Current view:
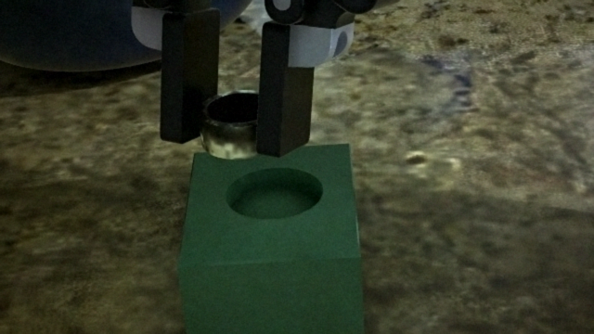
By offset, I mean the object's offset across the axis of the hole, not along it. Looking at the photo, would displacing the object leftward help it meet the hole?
No
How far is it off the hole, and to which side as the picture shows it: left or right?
8.1 mm to the left
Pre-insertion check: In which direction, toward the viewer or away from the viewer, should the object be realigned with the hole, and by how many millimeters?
Away from the viewer, 1.7 mm
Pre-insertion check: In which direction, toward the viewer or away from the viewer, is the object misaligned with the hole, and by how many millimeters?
Toward the viewer, 1.7 mm
